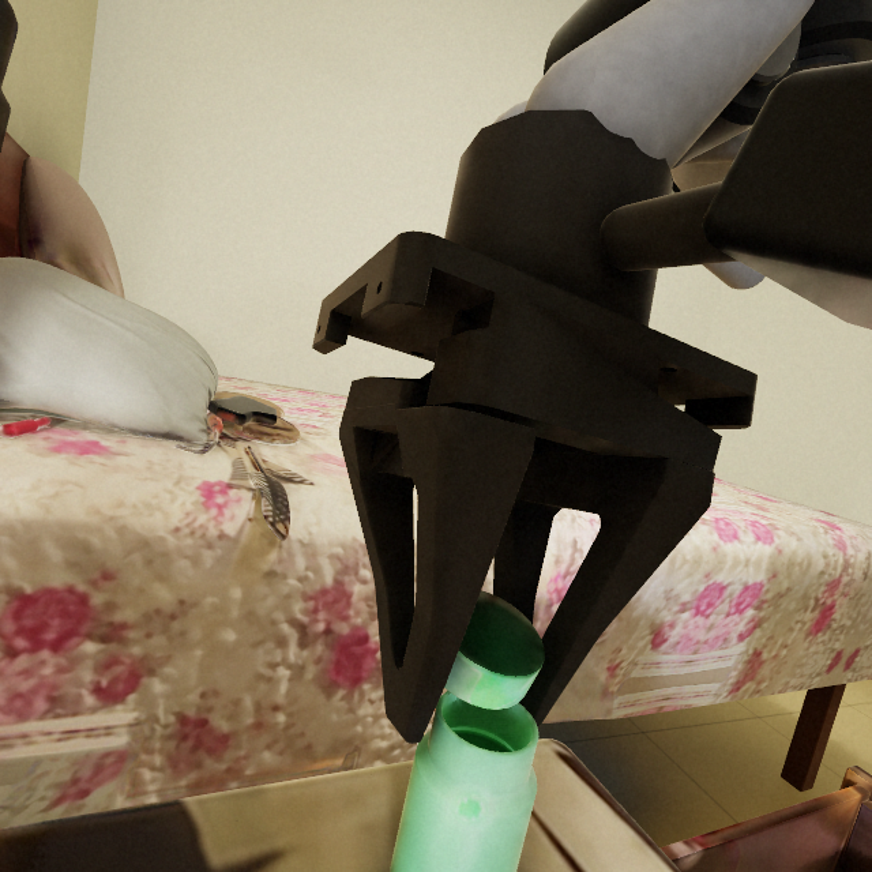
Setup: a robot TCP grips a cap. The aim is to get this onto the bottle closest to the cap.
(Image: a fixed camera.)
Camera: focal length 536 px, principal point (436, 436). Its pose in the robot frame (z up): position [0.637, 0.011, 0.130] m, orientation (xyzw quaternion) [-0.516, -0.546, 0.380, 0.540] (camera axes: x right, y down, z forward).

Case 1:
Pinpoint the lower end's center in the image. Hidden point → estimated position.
(473, 660)

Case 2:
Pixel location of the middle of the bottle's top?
(487, 716)

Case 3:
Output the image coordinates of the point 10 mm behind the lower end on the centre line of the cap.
(489, 630)

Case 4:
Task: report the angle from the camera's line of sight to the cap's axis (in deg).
52.3

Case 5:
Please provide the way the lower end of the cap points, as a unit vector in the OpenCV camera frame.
[-0.37, 0.87, 0.33]

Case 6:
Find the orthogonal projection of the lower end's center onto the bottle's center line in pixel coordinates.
(494, 685)

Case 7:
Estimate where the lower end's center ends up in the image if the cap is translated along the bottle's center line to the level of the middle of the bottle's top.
(466, 689)

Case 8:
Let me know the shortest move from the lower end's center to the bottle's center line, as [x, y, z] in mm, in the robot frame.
[9.8, 3.4, 0.0]

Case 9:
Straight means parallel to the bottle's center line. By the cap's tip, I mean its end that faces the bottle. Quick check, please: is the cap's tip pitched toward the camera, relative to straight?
No

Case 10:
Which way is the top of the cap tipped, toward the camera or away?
toward

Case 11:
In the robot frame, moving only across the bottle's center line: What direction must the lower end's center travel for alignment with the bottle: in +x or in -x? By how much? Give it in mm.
9.8 mm +x

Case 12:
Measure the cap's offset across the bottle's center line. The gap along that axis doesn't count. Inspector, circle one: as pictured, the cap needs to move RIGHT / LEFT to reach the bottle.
Right

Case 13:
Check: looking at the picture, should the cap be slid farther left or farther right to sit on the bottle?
Farther right

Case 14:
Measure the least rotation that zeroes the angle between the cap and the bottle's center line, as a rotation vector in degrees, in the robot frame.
[9, -13, 0]

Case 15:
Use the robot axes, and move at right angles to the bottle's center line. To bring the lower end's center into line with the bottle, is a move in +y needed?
Yes

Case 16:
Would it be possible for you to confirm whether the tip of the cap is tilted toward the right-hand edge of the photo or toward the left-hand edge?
It is tilted toward the left-hand edge.

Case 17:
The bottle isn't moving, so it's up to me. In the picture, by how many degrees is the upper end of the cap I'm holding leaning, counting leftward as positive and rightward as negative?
-12.9°

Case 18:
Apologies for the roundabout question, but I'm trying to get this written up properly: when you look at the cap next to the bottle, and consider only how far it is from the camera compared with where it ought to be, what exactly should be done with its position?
Move it closer to the camera

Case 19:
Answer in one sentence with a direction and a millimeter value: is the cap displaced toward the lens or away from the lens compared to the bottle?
It is displaced 8.1 mm away from the lens.

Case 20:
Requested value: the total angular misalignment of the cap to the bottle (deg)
16.1
